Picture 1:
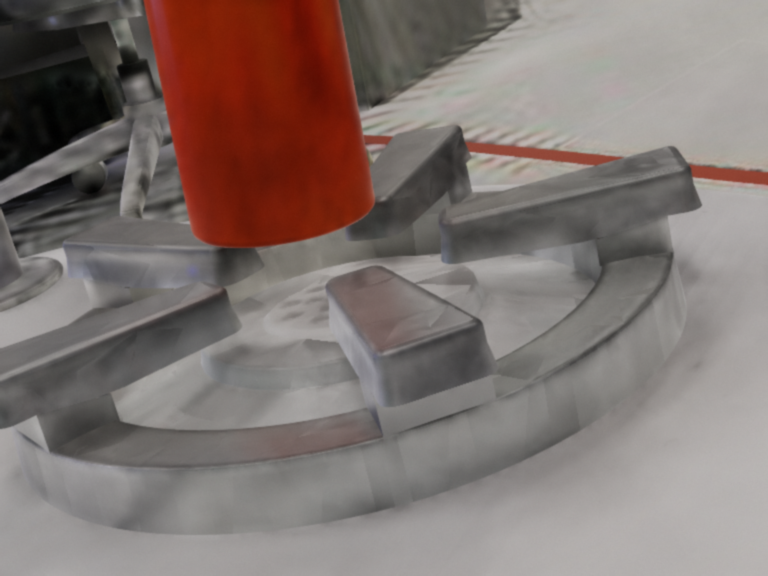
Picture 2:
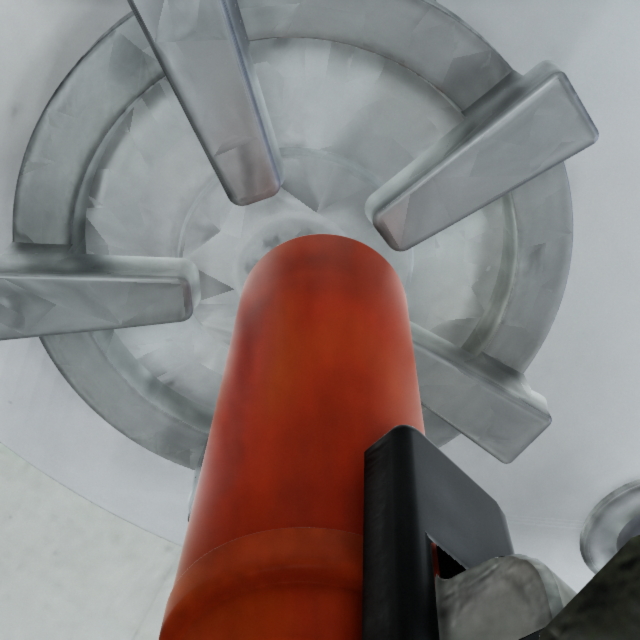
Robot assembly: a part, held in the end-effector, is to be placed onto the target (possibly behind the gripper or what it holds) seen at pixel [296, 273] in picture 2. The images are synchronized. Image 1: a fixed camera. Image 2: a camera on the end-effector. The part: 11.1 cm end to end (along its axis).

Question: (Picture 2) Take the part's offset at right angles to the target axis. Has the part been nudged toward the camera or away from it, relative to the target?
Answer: Away from it

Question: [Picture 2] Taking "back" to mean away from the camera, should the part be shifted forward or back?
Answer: forward

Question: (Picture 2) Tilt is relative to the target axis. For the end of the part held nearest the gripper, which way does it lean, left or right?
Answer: left

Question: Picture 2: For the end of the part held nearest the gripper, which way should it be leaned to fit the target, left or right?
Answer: right

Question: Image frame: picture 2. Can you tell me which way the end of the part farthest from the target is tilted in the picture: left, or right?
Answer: Left

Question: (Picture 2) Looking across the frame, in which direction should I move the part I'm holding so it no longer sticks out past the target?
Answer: To the left.

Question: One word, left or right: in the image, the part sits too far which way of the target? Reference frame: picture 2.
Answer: right

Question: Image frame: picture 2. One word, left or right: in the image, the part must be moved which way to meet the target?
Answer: left
